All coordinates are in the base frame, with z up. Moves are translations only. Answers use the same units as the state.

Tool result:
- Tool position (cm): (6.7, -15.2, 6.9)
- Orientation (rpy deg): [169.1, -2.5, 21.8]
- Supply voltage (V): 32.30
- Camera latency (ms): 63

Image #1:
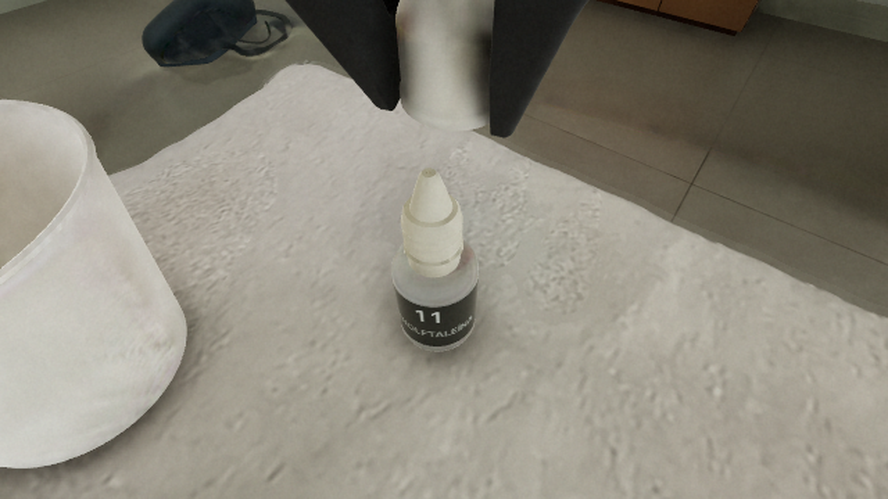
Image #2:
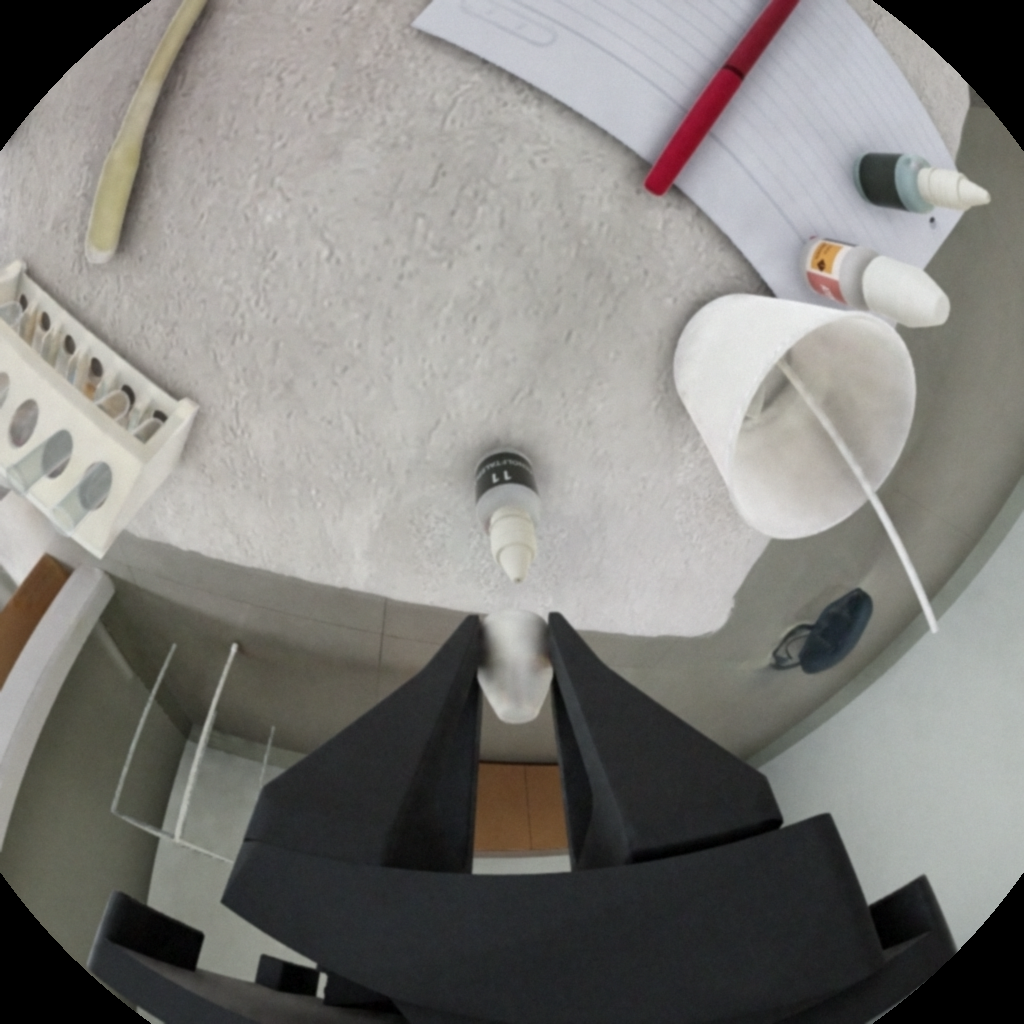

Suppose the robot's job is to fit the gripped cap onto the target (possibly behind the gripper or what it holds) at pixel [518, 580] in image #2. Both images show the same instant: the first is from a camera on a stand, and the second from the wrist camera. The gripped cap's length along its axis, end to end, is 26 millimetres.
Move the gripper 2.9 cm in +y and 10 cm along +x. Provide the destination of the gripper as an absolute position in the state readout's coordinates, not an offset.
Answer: (16.7, -12.3, 6.9)
